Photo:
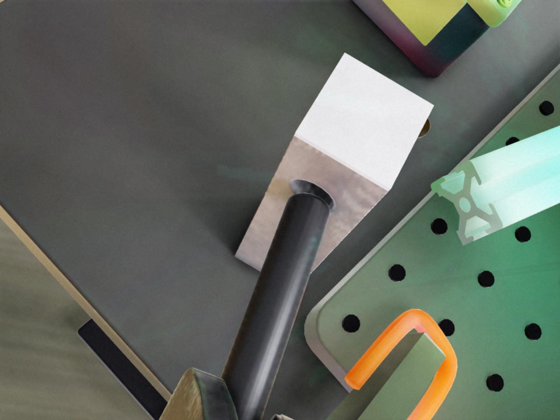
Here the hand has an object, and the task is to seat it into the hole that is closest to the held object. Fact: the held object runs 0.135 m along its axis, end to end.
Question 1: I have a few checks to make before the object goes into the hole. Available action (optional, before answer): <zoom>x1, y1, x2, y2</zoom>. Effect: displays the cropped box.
<zoom>170, 120, 370, 320</zoom>
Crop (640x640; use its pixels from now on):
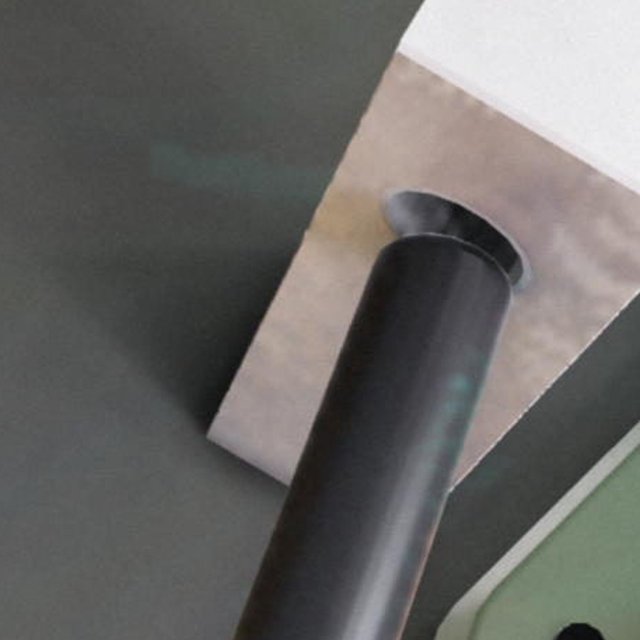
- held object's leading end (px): (449, 263)
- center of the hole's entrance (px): (454, 240)
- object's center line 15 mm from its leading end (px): (391, 428)
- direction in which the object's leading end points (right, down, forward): [0.31, -0.81, 0.50]
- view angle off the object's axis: 59°

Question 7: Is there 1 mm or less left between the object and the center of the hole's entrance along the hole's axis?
yes
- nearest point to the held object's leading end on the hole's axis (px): (449, 249)
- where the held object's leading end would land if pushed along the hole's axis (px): (455, 254)

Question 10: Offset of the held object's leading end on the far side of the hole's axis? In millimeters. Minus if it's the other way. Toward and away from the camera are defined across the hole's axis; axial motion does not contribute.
2

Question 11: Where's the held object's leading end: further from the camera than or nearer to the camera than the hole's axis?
further

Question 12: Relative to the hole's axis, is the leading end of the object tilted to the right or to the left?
left

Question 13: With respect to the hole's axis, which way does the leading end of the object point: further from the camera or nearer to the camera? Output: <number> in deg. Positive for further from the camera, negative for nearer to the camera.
6
